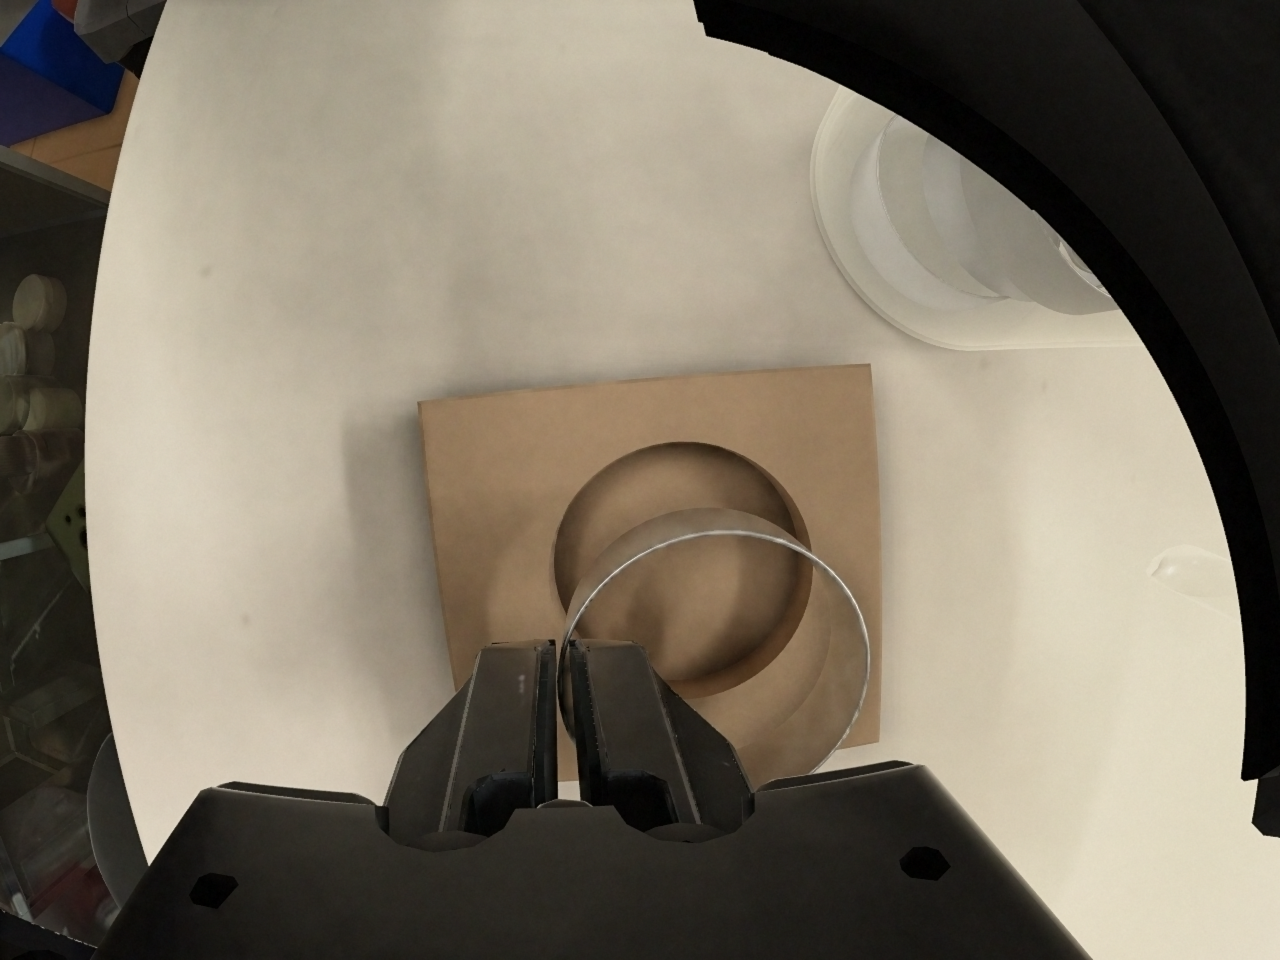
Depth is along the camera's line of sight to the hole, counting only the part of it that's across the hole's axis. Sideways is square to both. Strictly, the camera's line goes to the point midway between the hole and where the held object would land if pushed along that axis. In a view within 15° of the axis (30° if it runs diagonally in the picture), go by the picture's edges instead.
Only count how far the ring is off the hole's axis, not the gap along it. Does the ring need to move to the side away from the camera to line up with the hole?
No
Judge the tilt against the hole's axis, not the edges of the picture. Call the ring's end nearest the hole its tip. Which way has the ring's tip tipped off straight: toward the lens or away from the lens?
Toward the lens, by 3°.
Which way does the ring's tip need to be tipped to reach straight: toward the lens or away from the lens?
Away from the lens, by 3°.
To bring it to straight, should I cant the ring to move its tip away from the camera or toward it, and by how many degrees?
Tip away from the camera, 3°
